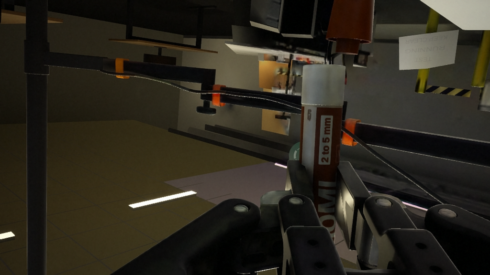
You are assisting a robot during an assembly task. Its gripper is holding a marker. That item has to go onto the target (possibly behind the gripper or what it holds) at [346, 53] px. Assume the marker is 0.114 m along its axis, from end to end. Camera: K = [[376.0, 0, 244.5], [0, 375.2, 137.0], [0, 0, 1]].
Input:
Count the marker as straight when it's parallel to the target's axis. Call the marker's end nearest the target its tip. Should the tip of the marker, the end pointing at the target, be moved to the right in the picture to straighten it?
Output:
Yes
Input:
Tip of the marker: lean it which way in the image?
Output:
Right
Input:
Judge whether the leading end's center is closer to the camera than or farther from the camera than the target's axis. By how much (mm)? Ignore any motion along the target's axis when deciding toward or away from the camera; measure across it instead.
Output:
Hard to tell from this view: somewhere between 16.0 mm closer and 6.0 mm farther. I'd look again from closer, or from another side.
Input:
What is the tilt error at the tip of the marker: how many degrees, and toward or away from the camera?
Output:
2° away from the camera
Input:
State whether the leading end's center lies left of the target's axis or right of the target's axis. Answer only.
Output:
Left
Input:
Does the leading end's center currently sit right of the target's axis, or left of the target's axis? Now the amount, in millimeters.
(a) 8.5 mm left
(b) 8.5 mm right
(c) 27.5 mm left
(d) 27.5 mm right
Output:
a
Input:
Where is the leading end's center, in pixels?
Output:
x=324, y=65
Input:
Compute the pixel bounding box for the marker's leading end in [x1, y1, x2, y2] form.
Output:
[302, 64, 345, 67]
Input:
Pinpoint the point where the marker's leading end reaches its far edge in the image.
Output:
x=324, y=67
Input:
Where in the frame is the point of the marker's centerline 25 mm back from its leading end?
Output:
x=320, y=124
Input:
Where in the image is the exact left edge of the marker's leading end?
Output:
x=303, y=65
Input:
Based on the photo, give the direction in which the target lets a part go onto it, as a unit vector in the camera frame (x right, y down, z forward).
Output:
[0.10, -0.98, -0.17]
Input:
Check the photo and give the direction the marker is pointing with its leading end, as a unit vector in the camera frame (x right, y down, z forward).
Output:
[0.03, -0.99, -0.12]
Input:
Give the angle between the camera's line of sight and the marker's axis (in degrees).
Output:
86
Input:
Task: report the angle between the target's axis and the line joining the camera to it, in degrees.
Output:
86
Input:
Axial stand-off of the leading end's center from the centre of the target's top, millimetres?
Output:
5.9 mm
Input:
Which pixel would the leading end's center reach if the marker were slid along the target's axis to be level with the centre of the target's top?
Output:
x=325, y=51
